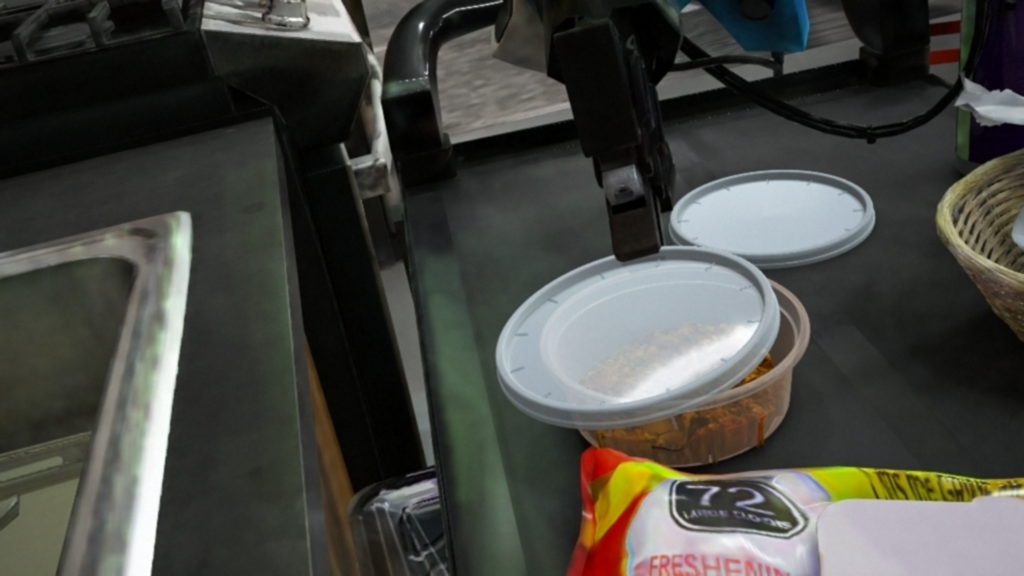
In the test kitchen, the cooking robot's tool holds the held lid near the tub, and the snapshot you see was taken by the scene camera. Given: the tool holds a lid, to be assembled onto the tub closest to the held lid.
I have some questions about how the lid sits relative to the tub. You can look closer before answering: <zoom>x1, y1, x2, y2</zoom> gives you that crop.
<zoom>450, 6, 1020, 576</zoom>
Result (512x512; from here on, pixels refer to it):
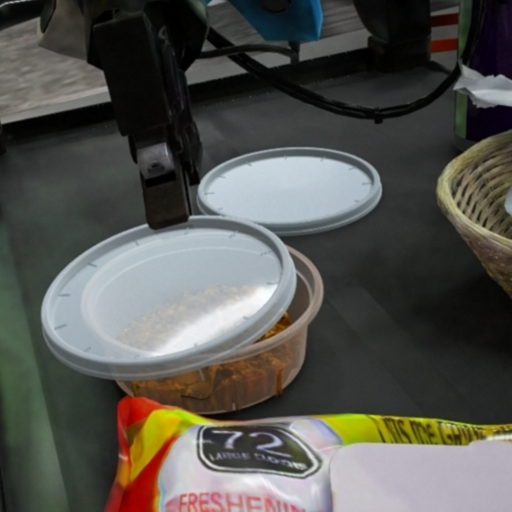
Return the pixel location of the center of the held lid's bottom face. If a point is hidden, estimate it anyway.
(165, 295)
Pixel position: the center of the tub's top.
(197, 287)
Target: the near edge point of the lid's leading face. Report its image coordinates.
(173, 376)
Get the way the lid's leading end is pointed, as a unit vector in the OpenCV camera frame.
[0.29, 0.83, 0.47]
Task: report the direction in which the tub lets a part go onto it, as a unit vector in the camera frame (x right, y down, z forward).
[0.17, 0.87, 0.46]
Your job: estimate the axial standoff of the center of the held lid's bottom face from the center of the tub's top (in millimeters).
10.9 mm
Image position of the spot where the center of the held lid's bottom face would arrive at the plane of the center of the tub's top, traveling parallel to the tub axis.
(168, 315)
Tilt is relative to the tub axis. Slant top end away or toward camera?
away
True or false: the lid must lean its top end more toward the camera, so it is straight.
False
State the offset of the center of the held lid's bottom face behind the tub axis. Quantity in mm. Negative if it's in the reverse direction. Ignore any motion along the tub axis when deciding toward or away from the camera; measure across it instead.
-22.5
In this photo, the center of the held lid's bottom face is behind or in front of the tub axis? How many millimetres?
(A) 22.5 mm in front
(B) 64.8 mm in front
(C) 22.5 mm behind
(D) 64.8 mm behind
A
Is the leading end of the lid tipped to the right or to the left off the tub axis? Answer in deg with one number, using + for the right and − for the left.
+7
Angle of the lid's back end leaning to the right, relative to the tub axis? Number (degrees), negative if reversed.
-7
